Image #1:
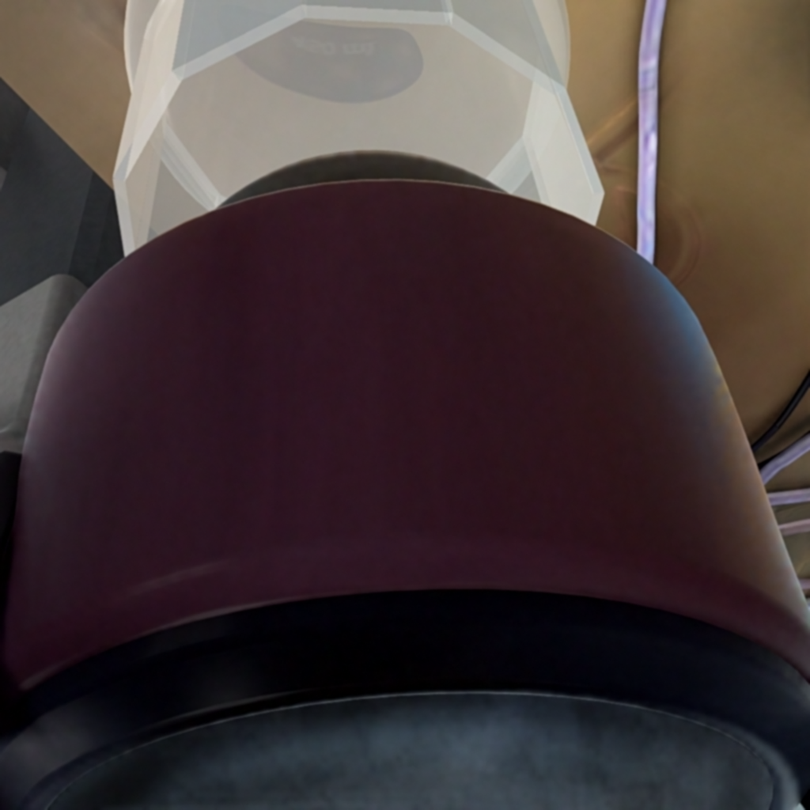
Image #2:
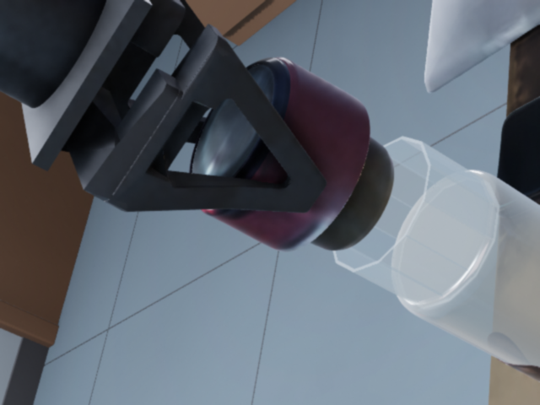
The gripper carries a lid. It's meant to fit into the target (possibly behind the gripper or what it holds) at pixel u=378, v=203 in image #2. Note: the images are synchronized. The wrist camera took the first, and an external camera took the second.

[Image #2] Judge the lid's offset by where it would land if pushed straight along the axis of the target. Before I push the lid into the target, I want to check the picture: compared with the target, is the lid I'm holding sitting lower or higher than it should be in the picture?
lower
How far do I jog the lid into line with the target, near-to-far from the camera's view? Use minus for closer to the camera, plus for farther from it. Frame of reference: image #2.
+0.9 mm
